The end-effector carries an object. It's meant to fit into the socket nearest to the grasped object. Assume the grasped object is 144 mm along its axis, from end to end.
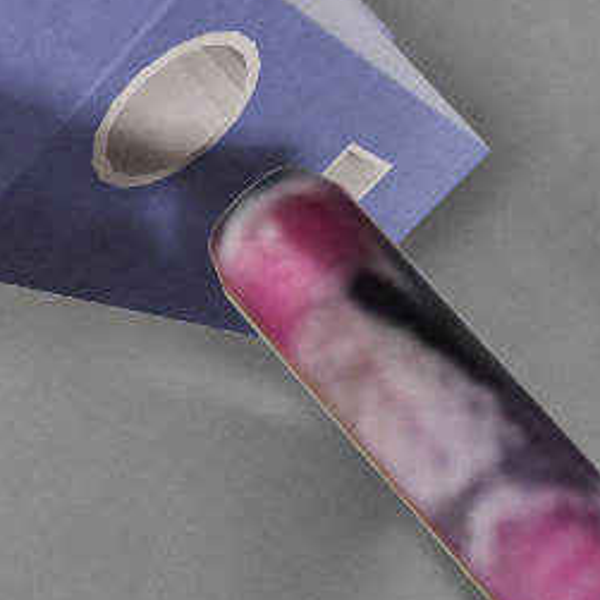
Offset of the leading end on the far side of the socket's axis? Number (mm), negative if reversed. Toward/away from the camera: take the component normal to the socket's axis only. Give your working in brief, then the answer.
Leading end at (255, 208), socket at (178, 112)
Gap along the axis ≈ 14.8 mm
Pushed straight in, it lands at (177, 113)
Its miss has a component of 1.0 px further from the camera
Scale that way ≈ 5.35 px/mm
Offset = 1.0 / 5.35 = 0.2 mm
Final answer: +0.2

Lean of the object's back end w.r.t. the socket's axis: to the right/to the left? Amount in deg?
2° right

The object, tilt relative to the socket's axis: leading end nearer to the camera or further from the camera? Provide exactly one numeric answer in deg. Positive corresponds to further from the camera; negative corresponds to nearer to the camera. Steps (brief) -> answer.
Leading end at (255, 208)
30 mm back along its center line: (445, 423)
If it were straight, that would be at (432, 423)
The difference has a component of 10.5 px further from the camera
At about 2.86 px/mm, that's 10.5 / 2.86 = 3.7 mm
Its back end leans asin(3.7 / 30) = 7° that way, so its leading end points nearer to the camera
Final answer: -7

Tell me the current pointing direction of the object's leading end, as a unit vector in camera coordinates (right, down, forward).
[-0.65, -0.73, 0.21]

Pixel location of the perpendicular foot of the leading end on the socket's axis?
(256, 206)

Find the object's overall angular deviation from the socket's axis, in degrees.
7
